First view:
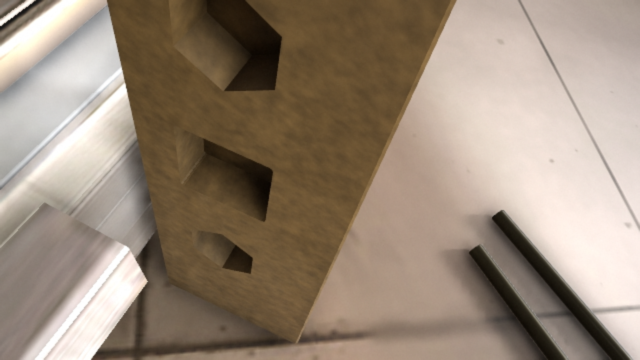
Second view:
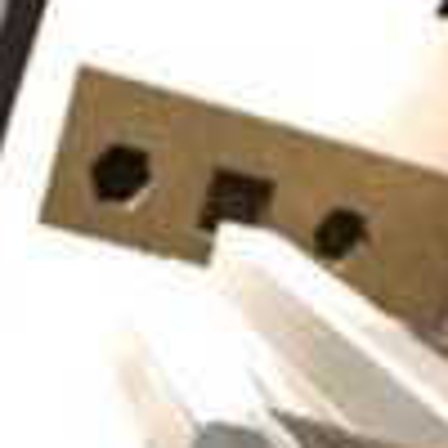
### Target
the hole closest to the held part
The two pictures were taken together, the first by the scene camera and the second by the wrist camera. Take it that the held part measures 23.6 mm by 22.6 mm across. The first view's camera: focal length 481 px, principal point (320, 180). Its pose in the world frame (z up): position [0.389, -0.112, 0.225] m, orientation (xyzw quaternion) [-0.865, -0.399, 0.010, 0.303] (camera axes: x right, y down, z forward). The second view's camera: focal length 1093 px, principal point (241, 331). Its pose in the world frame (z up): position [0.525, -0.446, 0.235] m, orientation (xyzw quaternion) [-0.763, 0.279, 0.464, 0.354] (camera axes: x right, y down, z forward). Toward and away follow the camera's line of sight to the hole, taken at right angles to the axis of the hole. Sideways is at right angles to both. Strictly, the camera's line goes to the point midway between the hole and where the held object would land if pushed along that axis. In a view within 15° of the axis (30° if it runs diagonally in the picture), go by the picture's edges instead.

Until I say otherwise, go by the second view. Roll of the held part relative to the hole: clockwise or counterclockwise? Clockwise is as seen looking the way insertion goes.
counterclockwise
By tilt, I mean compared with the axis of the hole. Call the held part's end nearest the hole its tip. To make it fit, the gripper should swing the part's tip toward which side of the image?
Right
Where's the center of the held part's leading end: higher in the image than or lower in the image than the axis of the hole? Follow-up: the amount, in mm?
14.2 mm lower
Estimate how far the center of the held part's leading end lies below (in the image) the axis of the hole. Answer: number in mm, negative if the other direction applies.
+14.2
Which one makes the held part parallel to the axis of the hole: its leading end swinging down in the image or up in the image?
down
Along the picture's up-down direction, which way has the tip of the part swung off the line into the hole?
Upward
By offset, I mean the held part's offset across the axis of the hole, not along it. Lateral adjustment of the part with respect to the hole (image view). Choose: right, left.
Right
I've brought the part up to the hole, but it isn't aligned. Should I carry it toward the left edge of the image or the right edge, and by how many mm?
The right edge, 6.6 mm
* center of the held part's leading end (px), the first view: (98, 244)
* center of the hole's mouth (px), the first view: (222, 177)
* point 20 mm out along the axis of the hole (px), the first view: (183, 233)
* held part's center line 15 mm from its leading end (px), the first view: (53, 298)
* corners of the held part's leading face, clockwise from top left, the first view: (40, 200), (128, 247), (148, 282), (72, 241)
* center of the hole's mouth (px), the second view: (236, 208)
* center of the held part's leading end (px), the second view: (240, 258)
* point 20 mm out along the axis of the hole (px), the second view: (248, 216)
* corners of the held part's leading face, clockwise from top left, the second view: (221, 222), (275, 235), (258, 293), (204, 282)
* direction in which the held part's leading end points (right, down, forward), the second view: [-0.30, -0.32, 0.90]
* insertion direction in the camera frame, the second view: [-0.25, -0.25, 0.93]
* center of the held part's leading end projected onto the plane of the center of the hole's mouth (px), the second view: (220, 243)
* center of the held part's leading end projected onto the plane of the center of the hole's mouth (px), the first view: (173, 150)
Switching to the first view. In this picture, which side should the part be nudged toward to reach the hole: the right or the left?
It should be nudged toward the right.
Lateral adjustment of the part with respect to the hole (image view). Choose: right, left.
Right
